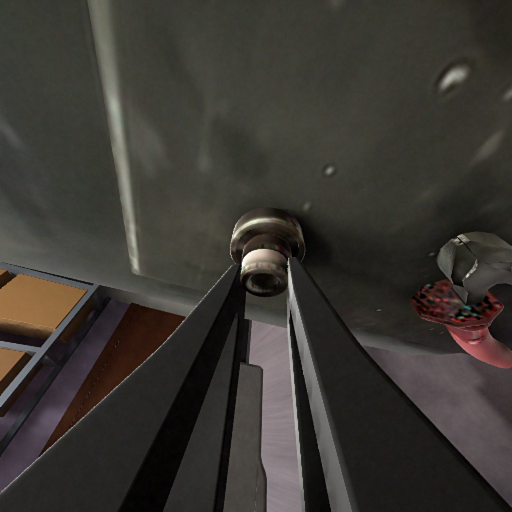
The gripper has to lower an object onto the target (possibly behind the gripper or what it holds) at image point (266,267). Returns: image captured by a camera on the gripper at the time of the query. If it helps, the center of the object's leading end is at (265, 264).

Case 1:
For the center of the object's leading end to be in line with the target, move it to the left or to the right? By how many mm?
Right, 0.5 mm
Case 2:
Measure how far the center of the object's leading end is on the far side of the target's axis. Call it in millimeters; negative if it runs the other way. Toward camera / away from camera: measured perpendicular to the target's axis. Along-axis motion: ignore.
-3.0
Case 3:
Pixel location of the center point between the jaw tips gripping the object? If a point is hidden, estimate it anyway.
(265, 272)
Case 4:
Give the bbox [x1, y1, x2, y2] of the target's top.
[241, 248, 292, 283]
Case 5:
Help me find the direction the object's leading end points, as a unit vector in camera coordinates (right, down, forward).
[0.07, -0.70, 0.71]
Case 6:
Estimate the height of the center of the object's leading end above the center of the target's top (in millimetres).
0.9 mm
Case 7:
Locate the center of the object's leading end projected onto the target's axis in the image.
(266, 269)
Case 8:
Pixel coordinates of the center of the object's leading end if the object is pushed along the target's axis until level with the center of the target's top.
(265, 262)
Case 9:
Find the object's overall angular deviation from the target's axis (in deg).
1°
